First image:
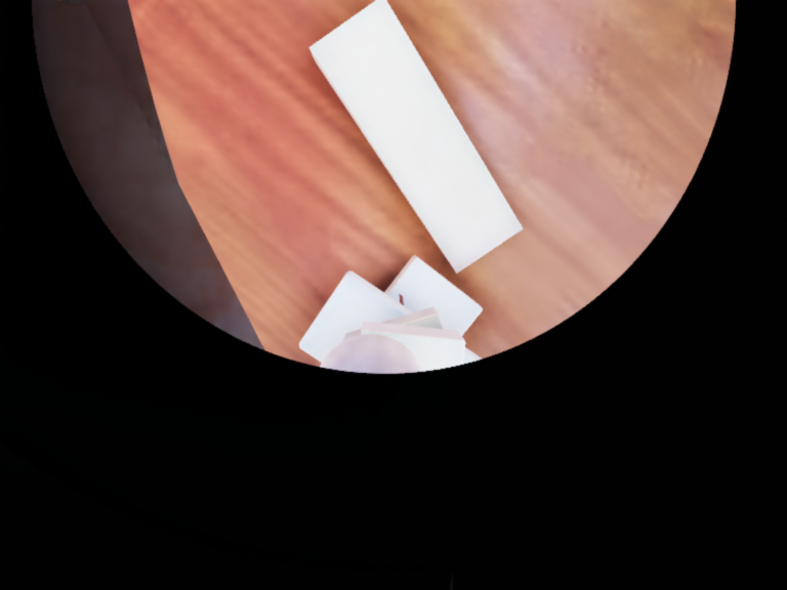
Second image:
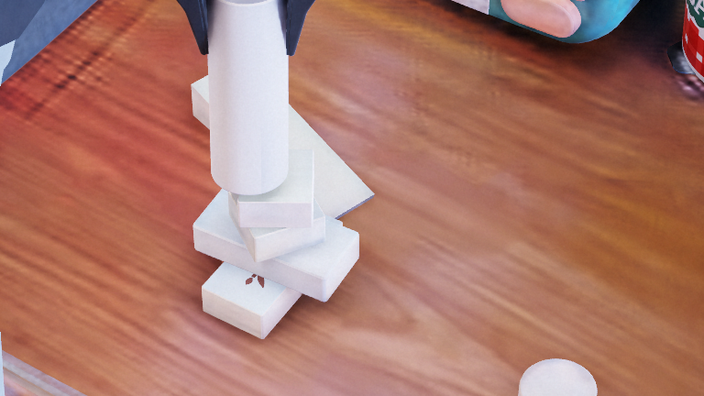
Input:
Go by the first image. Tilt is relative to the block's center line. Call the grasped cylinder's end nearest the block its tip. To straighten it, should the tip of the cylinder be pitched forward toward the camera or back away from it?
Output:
The tip should be pitched forward toward the camera.
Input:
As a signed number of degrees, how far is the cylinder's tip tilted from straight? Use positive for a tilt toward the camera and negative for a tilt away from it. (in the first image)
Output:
-5.0°
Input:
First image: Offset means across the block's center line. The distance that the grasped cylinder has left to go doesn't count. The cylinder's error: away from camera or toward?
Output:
Toward the camera.
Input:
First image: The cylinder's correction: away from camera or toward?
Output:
Away from the camera.
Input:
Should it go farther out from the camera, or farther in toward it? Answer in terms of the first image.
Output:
Farther out from the camera, 0.7 mm.
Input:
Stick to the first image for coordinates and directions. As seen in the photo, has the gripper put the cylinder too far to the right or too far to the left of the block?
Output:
It has put it too far to the left.
